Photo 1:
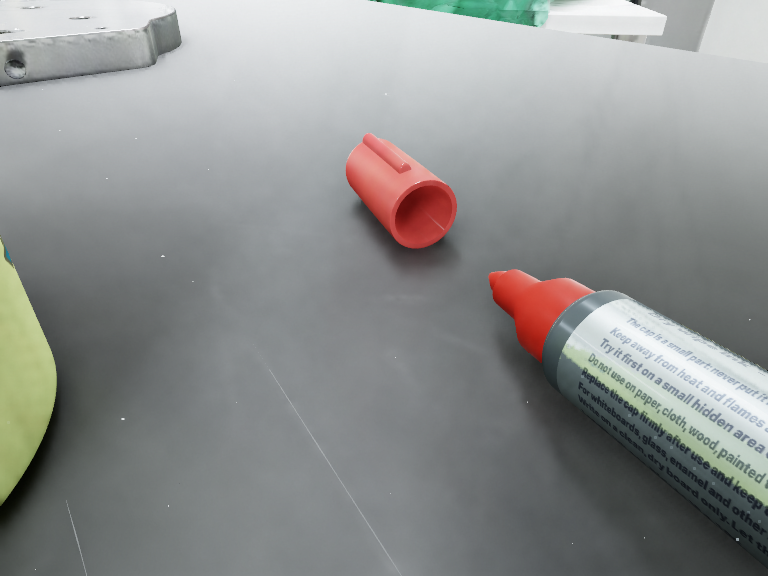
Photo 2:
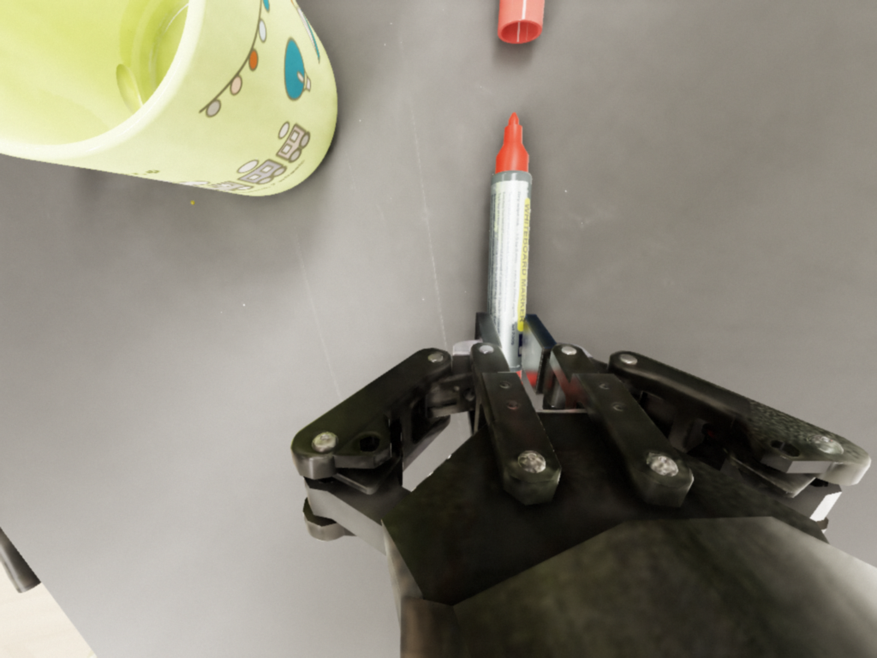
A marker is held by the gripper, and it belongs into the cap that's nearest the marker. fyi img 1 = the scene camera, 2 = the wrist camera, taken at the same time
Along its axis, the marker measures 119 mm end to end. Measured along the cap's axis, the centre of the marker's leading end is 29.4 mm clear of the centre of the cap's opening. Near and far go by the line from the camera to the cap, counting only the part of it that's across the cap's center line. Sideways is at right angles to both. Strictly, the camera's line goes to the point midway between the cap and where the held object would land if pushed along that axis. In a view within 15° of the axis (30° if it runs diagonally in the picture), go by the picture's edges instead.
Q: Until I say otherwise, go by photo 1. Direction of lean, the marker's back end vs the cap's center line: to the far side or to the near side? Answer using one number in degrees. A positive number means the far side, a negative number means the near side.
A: -5
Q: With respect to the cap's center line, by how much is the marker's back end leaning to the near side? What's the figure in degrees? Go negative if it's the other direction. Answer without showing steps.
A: 5
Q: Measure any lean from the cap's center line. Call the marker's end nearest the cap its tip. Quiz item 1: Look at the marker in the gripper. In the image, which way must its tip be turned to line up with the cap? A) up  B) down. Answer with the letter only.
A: A
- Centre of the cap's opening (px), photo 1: (424, 215)
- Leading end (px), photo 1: (490, 275)
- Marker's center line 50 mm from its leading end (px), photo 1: (725, 435)
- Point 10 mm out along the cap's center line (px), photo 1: (443, 234)
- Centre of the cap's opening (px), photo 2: (519, 32)
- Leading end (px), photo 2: (514, 112)
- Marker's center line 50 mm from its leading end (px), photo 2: (509, 230)
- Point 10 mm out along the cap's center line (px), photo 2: (517, 61)
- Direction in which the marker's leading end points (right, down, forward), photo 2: [0.01, -0.99, -0.14]
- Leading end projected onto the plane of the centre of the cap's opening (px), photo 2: (520, 31)
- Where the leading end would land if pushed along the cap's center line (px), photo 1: (425, 213)
